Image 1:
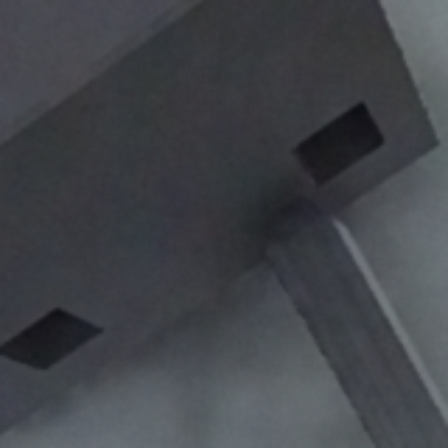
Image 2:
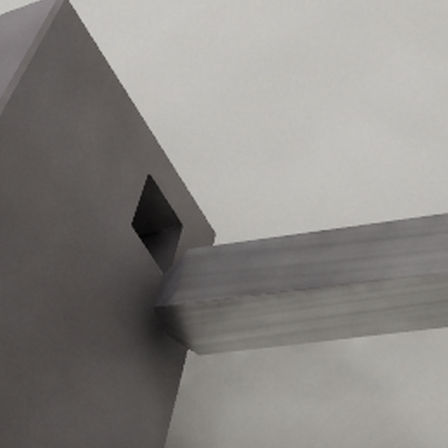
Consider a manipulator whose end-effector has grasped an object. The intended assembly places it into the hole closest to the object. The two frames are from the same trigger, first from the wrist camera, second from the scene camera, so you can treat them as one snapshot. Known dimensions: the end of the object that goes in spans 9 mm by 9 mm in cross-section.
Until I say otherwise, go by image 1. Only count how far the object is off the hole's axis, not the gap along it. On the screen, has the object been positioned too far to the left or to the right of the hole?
It has been positioned too far to the left.

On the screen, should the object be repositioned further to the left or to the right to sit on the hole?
It should be repositioned further to the right.

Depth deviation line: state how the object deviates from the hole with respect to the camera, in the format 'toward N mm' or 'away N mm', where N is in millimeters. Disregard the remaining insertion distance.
away 5.4 mm

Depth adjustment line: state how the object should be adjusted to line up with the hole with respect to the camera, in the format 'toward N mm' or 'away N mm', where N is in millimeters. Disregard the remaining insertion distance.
toward 5.4 mm

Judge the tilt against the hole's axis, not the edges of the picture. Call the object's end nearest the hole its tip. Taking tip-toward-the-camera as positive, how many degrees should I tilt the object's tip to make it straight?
-8.1 degrees
